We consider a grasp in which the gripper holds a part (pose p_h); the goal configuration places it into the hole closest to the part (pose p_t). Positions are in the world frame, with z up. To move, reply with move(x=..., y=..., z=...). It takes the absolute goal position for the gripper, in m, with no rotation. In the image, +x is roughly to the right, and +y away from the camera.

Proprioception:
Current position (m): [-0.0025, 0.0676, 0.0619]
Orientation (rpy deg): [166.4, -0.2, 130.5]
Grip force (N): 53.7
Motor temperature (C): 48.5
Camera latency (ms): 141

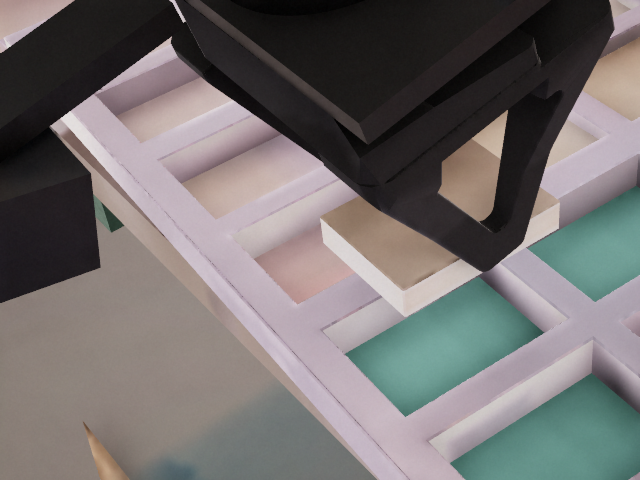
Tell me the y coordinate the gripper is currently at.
0.0676 m
